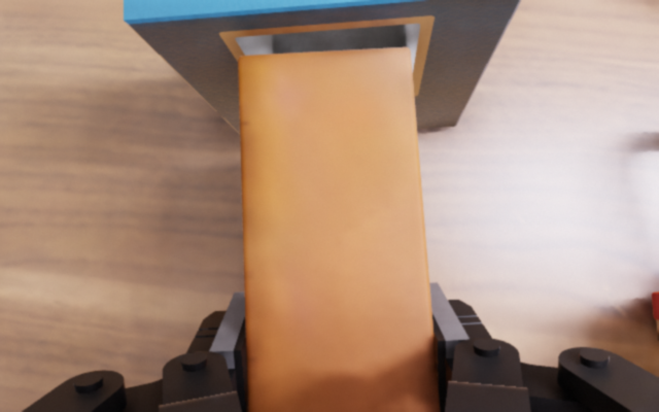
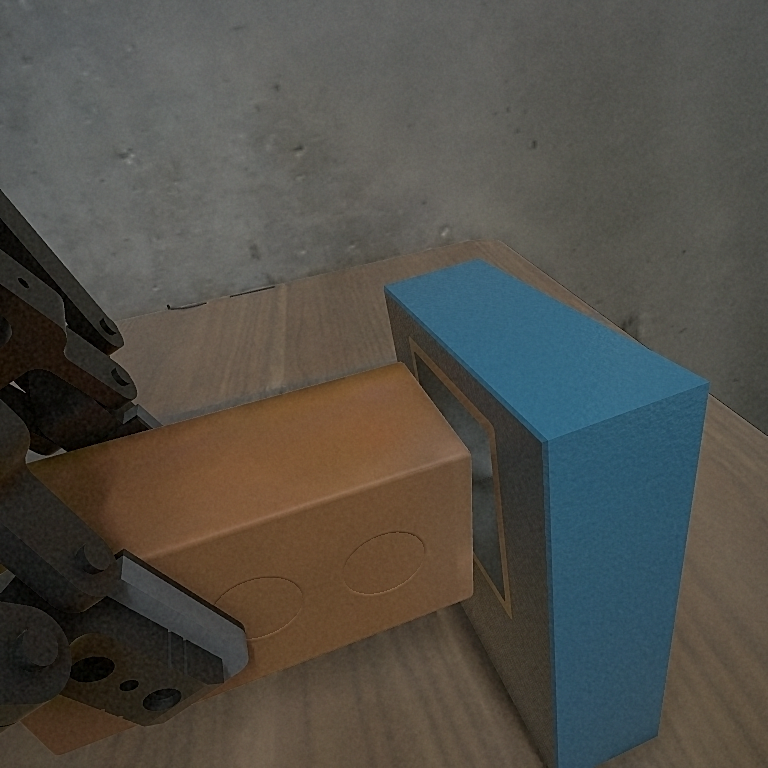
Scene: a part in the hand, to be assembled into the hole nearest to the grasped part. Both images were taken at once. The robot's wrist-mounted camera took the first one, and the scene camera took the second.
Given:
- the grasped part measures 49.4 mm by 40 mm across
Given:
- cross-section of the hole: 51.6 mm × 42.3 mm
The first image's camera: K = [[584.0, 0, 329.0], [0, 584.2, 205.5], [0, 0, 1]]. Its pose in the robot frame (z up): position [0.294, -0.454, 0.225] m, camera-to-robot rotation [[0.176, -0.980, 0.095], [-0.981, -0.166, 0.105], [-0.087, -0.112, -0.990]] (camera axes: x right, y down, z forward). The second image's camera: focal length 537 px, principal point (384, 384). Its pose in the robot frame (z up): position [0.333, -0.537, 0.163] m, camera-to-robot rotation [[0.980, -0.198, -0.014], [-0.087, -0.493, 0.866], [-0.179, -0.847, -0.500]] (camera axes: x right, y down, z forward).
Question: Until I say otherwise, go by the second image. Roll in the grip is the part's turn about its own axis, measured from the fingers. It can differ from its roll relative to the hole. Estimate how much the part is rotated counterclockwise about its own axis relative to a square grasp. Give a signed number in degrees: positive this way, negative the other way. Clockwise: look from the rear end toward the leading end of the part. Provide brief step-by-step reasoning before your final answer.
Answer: Across its leading end, its midline runs from (410, 431) to (473, 533)
Square in the fingers, that would run from (410, 432) to (473, 532)
So it's rolled about 0°
Answer: 0

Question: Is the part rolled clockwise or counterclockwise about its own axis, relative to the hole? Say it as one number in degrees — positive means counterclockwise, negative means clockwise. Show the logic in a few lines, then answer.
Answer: Across its leading end, its midline runs from (410, 431) to (473, 533)
Matched to the hole, that would run from (410, 436) to (473, 527)
So it's rolled about 5° clockwise
Answer: -5

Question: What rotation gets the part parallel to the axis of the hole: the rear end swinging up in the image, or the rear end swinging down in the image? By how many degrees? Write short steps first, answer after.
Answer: Leading end at (438, 476)
50 mm back along its center line: (245, 539)
If it were straight, that would be at (248, 545)
The difference has a component of 5.9 px up in the image
At about 4.25 px/mm, that's 5.9 / 4.25 = 1.4 mm
Its rear end leans asin(1.4 / 50) = 2° that way, so its leading end points down in the image
Answer: 2 degrees down

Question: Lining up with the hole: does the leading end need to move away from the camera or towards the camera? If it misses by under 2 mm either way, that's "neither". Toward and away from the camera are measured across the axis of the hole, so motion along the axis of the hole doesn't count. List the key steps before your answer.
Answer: The second image: leading end at (438, 476), hole at (458, 472)
The first image: leading end at (325, 88), hole at (335, 69)
Let g be the gap along the axis, d the offset away from the second image's camera, and s the offset downward in the second image
s ≈ -0.6 mm
In the second image it looks 5.1 mm out along the axis: 0.97 g + 0.25 d = 5.1
In the first image it looks -2.9 mm across the axis (right is positive): -0.7 d + 0.71 s = -2.9
Solving: g = 4.3 mm, d = 3.5 mm
Answer: towards

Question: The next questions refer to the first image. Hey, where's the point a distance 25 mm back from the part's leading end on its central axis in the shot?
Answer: (329, 178)

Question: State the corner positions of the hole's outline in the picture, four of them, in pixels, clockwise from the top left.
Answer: (233, 37), (420, 23), (409, 93), (274, 102)

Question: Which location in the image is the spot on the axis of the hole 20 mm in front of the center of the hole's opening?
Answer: (338, 142)

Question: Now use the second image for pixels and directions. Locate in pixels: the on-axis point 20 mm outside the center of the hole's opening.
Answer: (383, 498)

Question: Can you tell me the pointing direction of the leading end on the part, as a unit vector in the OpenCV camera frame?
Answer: [0.94, -0.26, 0.21]

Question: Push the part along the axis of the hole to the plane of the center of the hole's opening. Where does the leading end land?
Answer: (453, 470)

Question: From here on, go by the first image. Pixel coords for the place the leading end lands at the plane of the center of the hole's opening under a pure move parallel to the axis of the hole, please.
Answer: (324, 72)
